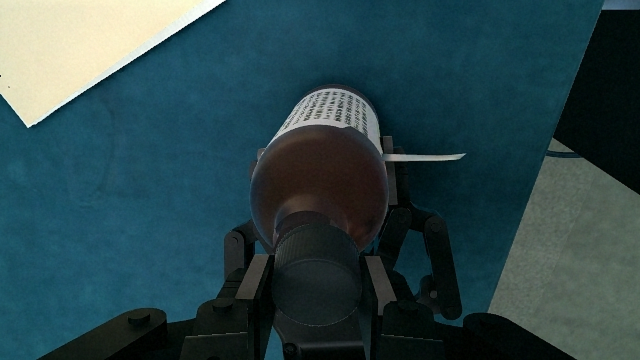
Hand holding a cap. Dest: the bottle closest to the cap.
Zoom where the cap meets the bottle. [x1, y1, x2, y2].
[250, 170, 410, 330]
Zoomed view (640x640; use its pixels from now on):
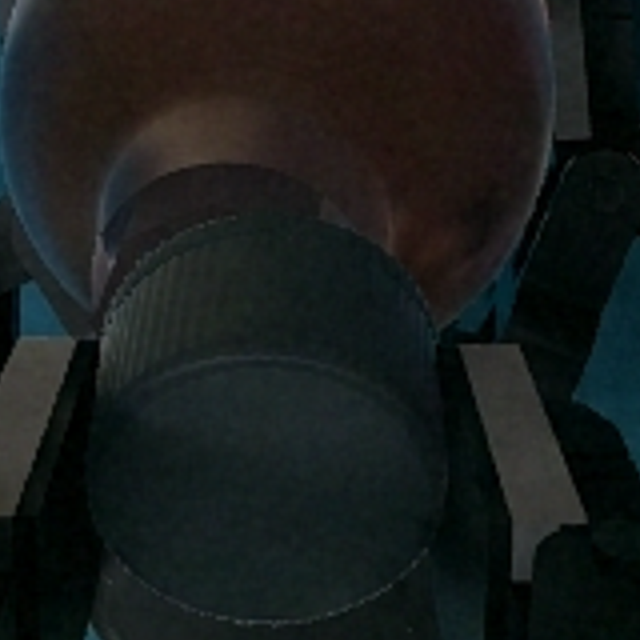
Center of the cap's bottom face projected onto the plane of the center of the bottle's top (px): (273, 334)
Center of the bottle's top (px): (226, 325)
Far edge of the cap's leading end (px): (243, 479)
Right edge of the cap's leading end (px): (435, 375)
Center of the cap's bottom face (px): (270, 351)
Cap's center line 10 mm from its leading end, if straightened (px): (260, 412)
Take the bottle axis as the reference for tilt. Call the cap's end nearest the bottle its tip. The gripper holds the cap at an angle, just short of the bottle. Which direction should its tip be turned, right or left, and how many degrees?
Right, 5 degrees
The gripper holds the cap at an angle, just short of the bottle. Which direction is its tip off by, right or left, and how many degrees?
Left, 5 degrees
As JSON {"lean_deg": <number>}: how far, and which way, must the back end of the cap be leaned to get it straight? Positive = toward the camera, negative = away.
{"lean_deg": 6}
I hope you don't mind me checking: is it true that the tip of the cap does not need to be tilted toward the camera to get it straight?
Yes
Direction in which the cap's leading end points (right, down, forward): [0.02, -0.46, 0.89]
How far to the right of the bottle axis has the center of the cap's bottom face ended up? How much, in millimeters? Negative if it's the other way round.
4.3
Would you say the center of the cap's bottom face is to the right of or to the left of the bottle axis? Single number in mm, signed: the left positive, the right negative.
-4.3
